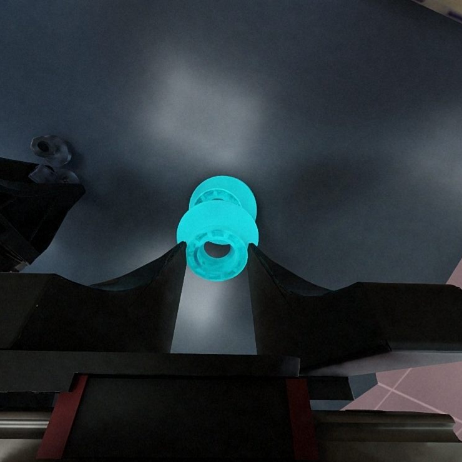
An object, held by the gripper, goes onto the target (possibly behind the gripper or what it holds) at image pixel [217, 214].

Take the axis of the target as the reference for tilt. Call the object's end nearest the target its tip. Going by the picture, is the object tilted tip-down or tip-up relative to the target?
tip-up
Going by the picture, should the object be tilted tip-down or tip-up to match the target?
tip-down
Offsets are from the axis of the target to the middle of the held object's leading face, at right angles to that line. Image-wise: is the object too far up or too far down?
Too far down
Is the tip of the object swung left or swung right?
It's swung left.
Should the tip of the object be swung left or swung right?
It should be swung right.
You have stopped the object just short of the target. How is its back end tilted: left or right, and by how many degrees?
Right, 8.3°
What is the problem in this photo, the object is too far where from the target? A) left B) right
B
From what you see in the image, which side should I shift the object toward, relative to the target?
The left
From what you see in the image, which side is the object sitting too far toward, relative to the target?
The right
